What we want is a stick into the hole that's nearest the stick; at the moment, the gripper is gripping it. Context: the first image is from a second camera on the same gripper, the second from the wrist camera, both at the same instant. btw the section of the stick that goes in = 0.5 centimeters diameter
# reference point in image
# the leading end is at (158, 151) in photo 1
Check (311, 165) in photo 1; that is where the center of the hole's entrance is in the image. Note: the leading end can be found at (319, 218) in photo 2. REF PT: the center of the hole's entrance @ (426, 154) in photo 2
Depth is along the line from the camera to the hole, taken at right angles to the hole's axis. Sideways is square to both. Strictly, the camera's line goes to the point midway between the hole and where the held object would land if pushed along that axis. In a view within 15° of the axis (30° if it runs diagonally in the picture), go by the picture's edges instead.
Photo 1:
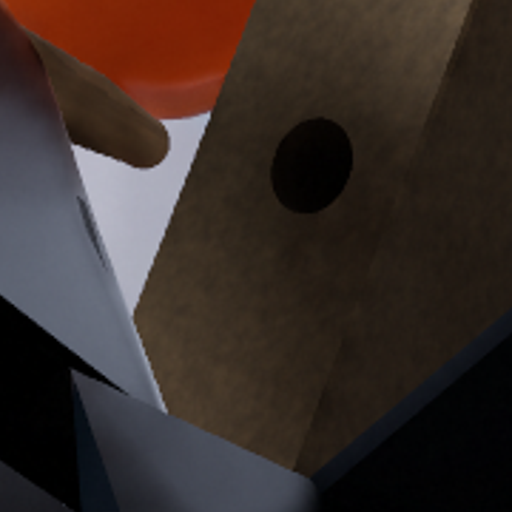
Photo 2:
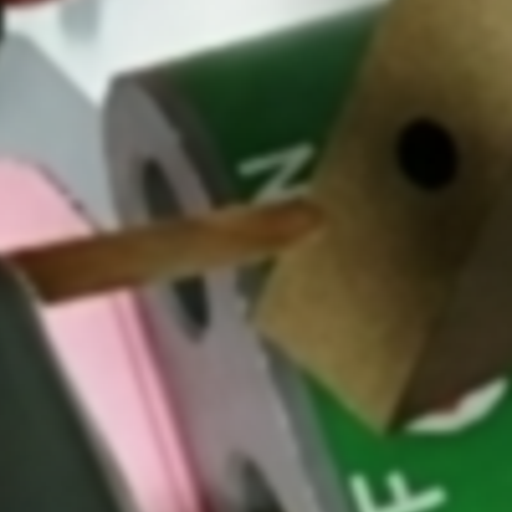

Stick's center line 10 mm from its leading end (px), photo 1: (70, 99)
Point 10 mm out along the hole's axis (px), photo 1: (229, 128)
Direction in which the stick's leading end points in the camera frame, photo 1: [0.54, 0.41, 0.73]
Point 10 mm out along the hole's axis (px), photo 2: (369, 171)
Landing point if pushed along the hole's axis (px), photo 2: (420, 187)
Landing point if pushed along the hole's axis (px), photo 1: (303, 213)

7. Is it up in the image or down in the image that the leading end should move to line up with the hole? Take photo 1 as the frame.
Up

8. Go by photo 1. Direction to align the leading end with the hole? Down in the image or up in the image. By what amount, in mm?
3 mm up

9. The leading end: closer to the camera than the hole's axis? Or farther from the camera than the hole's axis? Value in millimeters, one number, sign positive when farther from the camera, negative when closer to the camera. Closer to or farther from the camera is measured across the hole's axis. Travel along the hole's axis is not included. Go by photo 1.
-1

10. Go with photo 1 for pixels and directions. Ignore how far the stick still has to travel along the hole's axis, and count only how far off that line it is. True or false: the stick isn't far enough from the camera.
True

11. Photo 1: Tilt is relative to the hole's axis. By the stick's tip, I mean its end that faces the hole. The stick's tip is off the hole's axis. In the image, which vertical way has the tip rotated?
Down

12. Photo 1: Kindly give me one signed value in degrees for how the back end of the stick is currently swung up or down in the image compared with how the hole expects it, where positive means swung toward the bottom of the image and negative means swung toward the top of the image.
-5°

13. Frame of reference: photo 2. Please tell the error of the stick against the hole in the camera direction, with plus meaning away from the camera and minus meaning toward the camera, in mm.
+2 mm

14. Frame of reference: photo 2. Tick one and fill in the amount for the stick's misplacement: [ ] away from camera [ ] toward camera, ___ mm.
Away from camera, 2 mm
